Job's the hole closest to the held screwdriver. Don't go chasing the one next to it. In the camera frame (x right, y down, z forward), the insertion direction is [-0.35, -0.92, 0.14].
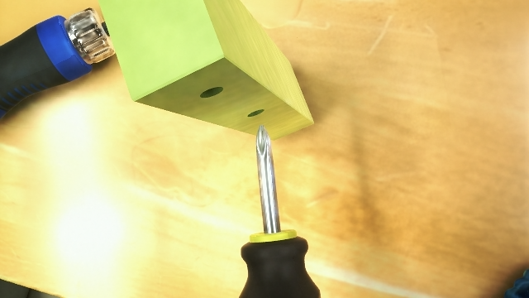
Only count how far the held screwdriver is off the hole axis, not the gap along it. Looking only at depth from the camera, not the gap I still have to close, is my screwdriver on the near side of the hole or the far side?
It's on the near side.
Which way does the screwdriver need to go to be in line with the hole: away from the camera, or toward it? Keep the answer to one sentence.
It needs to go away from the camera.
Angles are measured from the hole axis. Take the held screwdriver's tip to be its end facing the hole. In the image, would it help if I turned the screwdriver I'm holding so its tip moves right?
No
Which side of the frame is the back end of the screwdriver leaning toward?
Left
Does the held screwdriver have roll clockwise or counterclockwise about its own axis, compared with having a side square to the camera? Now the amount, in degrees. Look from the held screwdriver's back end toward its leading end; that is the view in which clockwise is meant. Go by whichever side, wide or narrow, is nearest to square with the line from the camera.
Hard to tell from this view: probably between 14° counterclockwise and 42° counterclockwise. I'd look again from closer, or from another side.
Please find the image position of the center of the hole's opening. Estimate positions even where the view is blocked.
(255, 113)
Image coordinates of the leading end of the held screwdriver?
(261, 125)
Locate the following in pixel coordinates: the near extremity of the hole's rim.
(255, 111)
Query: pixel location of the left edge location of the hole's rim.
(247, 116)
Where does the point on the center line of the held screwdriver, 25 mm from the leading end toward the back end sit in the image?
(268, 193)
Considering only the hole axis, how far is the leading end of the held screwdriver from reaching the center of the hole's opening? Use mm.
6.1 mm
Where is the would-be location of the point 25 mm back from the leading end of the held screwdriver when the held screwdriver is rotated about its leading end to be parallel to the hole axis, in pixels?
(286, 189)
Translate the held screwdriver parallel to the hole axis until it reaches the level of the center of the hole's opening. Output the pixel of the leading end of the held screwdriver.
(255, 110)
